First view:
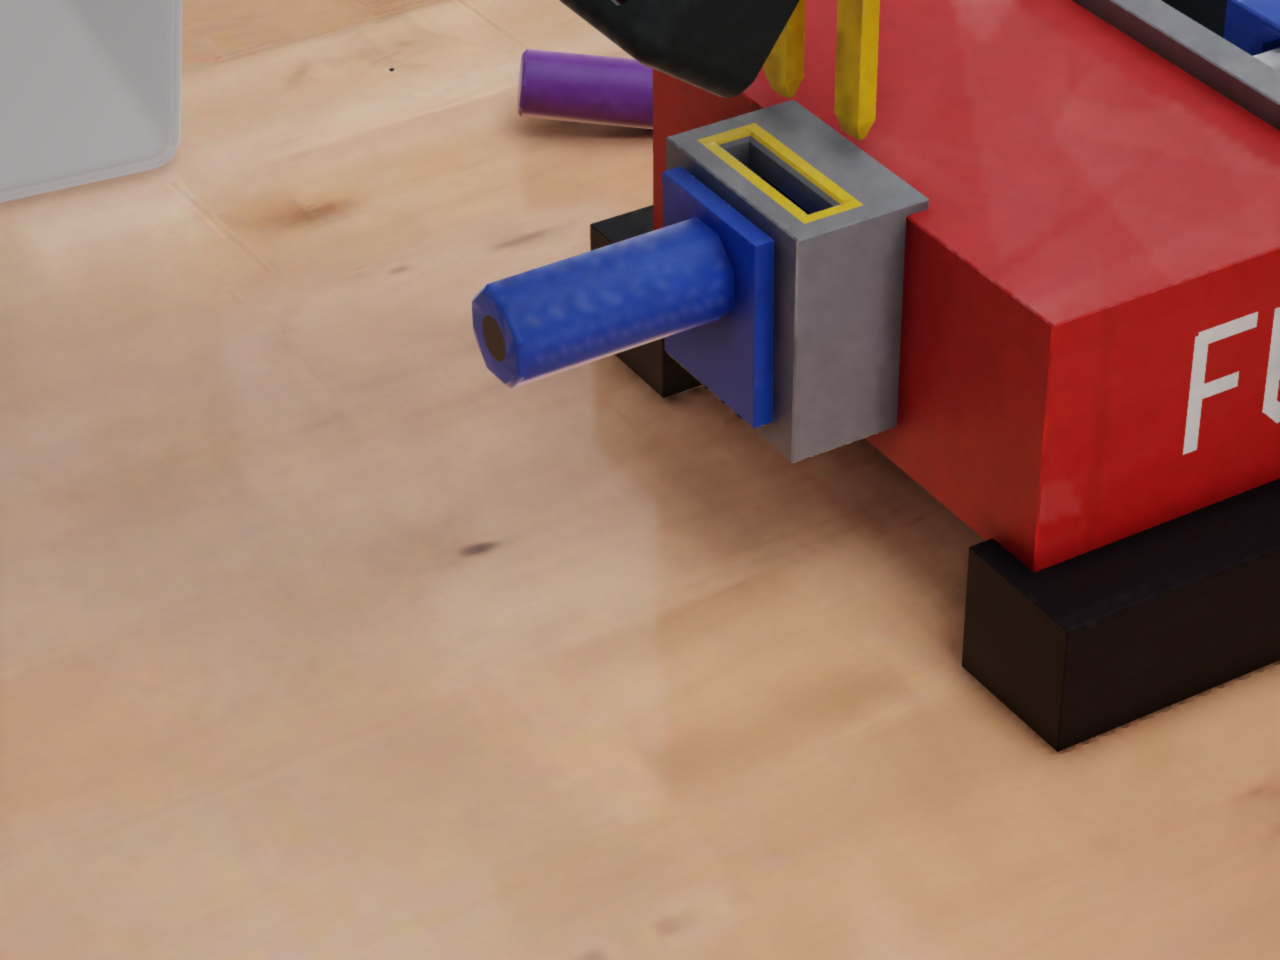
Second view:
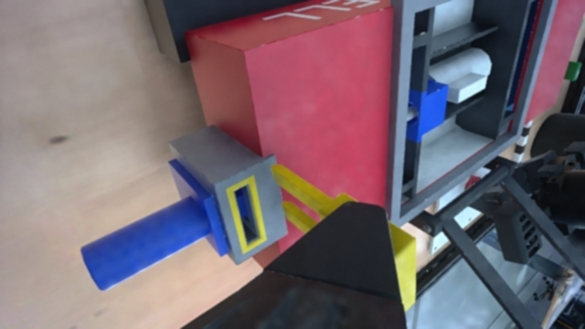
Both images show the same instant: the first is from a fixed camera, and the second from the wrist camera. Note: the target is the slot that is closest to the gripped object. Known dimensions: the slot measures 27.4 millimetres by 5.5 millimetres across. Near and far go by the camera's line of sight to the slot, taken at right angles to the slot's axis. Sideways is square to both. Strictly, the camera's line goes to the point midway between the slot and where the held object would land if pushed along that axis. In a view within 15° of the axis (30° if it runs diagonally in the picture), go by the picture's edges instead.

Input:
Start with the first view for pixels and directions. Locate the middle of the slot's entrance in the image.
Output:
(778, 172)

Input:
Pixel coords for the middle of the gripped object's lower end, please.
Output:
(818, 114)

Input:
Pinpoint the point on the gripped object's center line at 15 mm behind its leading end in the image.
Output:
(820, 37)

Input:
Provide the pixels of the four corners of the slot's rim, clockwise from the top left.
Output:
(718, 142), (750, 133), (841, 202), (808, 212)

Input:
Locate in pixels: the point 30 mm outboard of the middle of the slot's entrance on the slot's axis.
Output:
(782, 14)

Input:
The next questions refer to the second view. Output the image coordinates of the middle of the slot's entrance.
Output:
(248, 216)

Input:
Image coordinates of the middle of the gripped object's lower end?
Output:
(278, 188)

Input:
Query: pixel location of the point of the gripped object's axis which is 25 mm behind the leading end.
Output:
(319, 219)

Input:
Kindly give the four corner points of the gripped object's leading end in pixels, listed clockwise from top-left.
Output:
(268, 165), (273, 162), (287, 208), (282, 211)

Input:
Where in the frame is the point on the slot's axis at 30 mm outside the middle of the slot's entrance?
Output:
(294, 259)

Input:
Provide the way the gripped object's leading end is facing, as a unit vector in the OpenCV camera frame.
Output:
[-0.60, -0.39, 0.70]

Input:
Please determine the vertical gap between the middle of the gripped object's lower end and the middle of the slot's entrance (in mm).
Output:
3.4

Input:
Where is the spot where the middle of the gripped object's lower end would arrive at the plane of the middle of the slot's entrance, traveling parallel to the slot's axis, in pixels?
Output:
(273, 184)

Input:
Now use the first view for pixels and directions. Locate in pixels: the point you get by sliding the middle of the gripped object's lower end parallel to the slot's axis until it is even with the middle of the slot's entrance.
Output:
(817, 131)

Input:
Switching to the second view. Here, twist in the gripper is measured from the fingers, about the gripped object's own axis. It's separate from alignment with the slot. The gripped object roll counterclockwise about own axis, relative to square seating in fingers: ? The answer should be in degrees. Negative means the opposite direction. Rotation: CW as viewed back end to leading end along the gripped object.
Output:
5

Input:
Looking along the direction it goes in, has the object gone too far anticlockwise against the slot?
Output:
Yes

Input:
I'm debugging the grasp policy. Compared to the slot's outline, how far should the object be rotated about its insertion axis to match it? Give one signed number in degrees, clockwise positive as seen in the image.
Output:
7°

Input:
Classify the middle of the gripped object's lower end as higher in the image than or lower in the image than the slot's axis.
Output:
higher

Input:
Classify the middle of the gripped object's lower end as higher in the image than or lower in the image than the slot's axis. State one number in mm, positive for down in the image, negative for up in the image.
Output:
-16.0

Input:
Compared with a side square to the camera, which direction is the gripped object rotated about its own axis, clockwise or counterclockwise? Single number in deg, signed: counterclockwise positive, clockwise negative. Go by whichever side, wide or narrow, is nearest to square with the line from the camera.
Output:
-27
